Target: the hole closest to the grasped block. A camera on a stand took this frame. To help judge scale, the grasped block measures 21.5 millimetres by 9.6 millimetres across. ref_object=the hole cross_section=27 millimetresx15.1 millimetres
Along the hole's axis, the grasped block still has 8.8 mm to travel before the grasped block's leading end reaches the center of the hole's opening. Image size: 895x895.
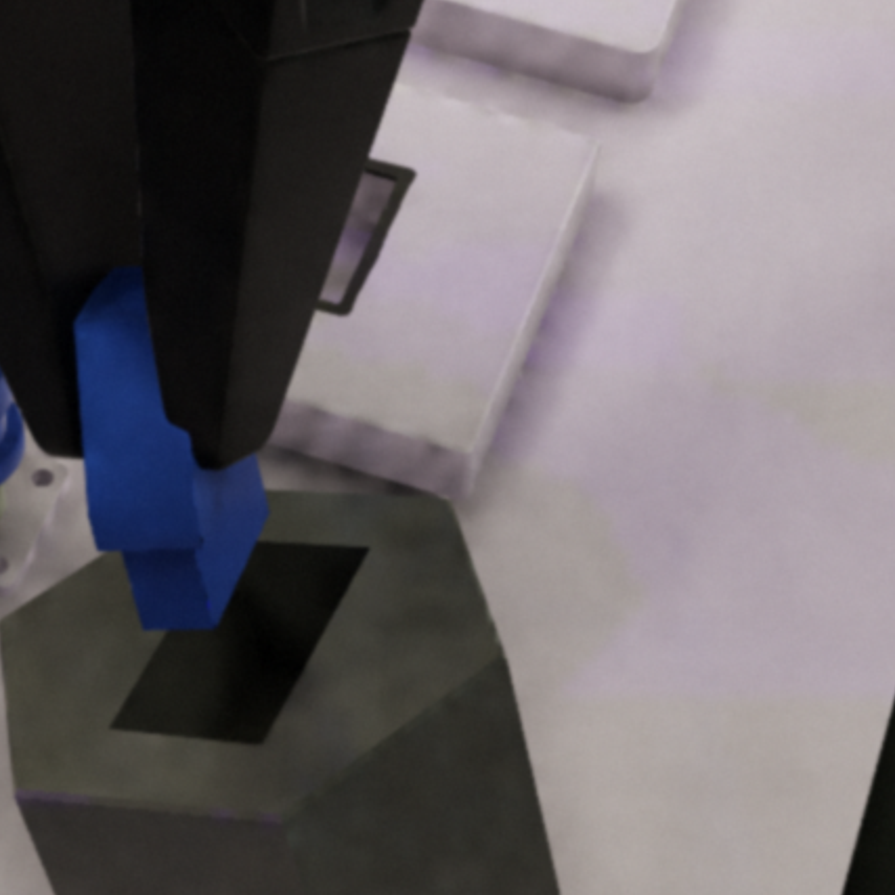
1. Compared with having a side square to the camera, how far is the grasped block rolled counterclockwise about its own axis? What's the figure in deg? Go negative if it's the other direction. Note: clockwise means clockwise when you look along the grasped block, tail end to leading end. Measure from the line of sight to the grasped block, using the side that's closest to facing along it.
-22
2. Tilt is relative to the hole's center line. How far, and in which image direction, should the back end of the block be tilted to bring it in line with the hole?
3° to the left
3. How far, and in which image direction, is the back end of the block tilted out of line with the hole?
3° to the right
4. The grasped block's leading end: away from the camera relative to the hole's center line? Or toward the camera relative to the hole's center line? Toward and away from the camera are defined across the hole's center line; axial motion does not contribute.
toward
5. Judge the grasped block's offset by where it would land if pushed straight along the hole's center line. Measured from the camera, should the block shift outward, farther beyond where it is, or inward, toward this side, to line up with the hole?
Outward
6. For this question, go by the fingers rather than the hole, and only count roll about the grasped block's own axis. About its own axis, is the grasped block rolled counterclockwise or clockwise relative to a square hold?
counterclockwise
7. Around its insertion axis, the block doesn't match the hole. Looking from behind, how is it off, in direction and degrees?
Counter-clockwise by 9°
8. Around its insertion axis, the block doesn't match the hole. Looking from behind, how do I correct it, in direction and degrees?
Clockwise by 9°
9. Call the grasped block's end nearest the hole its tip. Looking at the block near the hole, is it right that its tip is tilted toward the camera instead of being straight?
Yes
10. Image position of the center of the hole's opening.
(241, 636)
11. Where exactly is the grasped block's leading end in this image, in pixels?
(207, 569)
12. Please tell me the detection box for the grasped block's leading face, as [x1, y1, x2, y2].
[141, 512, 270, 631]
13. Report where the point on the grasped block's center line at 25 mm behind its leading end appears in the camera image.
(143, 308)
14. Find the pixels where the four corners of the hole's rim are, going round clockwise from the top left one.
(222, 538), (370, 547), (262, 745), (104, 731)
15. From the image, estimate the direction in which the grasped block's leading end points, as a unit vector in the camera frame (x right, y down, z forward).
[0.14, 0.80, 0.58]
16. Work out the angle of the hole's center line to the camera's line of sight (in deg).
53°
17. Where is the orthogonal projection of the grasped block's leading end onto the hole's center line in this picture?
(216, 558)
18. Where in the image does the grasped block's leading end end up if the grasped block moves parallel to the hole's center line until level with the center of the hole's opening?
(232, 647)
